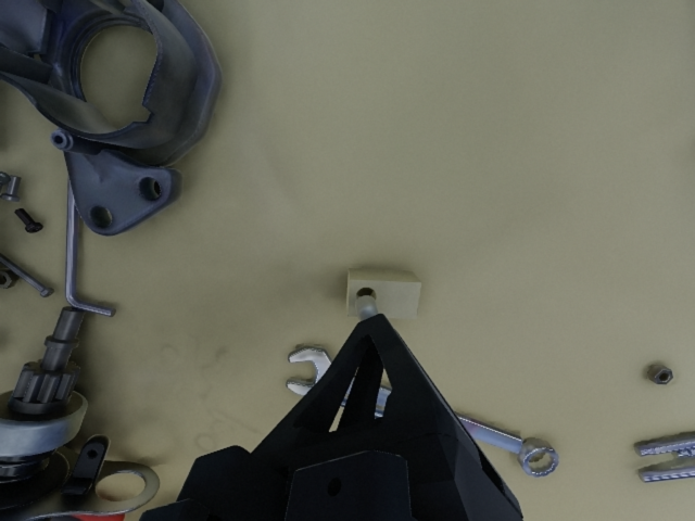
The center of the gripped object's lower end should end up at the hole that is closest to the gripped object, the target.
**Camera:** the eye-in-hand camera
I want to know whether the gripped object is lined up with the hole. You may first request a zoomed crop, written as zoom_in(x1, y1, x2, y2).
zoom_in(320, 250, 430, 360)
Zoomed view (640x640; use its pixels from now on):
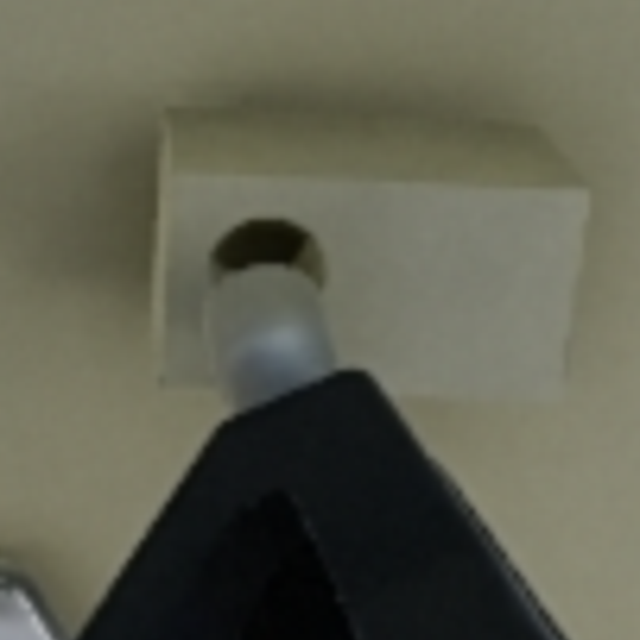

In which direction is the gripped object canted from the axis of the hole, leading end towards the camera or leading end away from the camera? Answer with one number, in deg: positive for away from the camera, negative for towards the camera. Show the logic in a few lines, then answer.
If it were straight, the gripped object would be seen about 23° from end-on
It's seen about 43° from end-on
Its rear end leans 43 - 23 = 20° away from the camera, so its leading end points towards the camera
Answer: -20

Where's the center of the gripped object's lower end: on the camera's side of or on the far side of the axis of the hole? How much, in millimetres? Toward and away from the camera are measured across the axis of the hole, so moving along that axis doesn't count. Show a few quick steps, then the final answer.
Leading end at [263, 308], hole at [267, 273]
Gap along the axis ≈ 9.1 mm
Pushed straight in, it lands at [255, 273]
Its miss has a component of 2.7 px towards the camera
Scale that way ≈ 9.51 px/mm
Offset = 2.7 / 9.51 = 0.3 mm
Answer: 0.3 mm to the camera's side
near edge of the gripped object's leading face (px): [252, 264]
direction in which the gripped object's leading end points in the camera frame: [-0.10, -0.56, 0.82]
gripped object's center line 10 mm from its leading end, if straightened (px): [272, 351]
